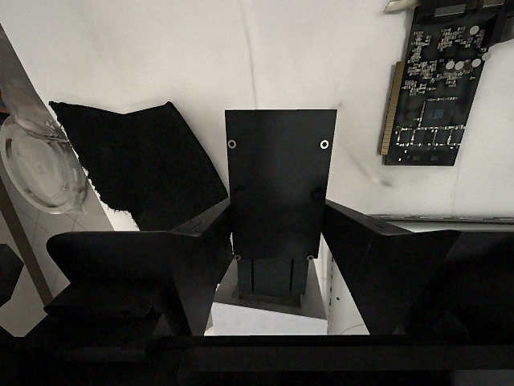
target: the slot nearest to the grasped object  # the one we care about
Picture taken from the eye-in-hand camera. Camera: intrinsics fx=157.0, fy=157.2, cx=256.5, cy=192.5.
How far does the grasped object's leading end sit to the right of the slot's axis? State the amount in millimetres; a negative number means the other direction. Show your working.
Leading end at x=270, y=284, slot at x=267, y=291
Gap along the axis ≈ 2.4 mm
Pushed straight in, it lands at x=271, y=286
Its miss has a component of 3.9 px to the right
Scale that way ≈ 1.12 px/mm
Offset = 3.9 / 1.12 = 3.5 mm
=> 3.5
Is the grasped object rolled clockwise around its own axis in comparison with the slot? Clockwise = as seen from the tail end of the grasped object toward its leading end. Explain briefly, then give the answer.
Across its leading end, its midline runs from x=239, y=284 to x=301, y=284
Matched to the slot, that would run from x=241, y=279 to x=303, y=289
So it's rolled about 12° anticlockwise
=> no
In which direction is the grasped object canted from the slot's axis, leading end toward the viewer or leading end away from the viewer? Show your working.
Leading end at x=270, y=284
50 mm back along its center line: x=272, y=236
If it were straight, that would be at x=269, y=234
The difference has a component of 2.0 px toward the viewer
At about 0.61 px/mm, that's 2.0 / 0.61 = 3.3 mm
Its tail end leans asin(3.3 / 50) = 4° that way, so its leading end points away from the viewer
=> away
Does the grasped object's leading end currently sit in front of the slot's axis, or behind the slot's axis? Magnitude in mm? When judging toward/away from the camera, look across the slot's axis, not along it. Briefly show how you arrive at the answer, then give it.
Leading end at x=270, y=284, slot at x=267, y=291
Gap along the axis ≈ 2.4 mm
Pushed straight in, it lands at x=271, y=286
Its miss has a component of 4.4 px away from the viewer
Scale that way ≈ 0.92 px/mm
Offset = 4.4 / 0.92 = 4.8 mm
=> 4.8 mm behind
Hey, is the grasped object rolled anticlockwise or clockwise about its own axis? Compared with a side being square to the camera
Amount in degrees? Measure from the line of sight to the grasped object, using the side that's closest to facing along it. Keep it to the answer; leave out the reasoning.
7° anticlockwise
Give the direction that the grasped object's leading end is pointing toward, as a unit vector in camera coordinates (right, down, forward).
[0.01, 0.95, 0.30]
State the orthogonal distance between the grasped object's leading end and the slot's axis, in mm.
5.9
